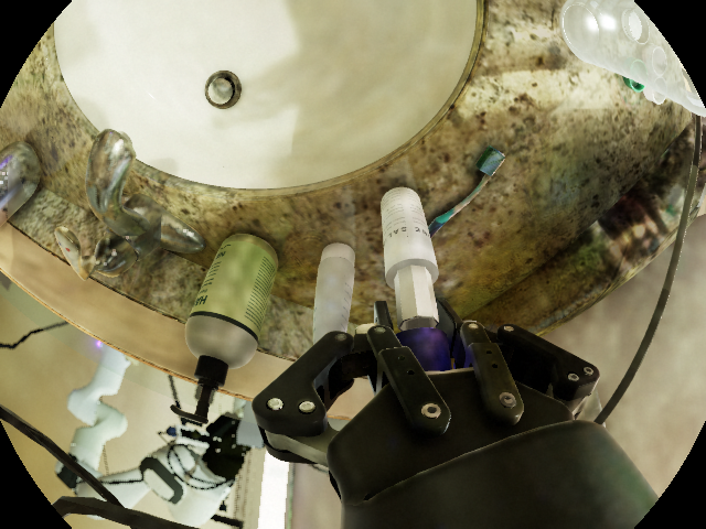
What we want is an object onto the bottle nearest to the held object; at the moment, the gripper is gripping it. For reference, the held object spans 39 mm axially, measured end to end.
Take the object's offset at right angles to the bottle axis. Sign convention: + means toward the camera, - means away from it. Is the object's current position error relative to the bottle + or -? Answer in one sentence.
The error is -.
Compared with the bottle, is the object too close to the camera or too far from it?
Too far
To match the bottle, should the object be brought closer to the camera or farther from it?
Closer
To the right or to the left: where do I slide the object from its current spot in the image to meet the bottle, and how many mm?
To the right, 2.0 mm
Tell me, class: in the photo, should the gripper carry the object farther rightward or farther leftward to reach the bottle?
It should carry it farther rightward.
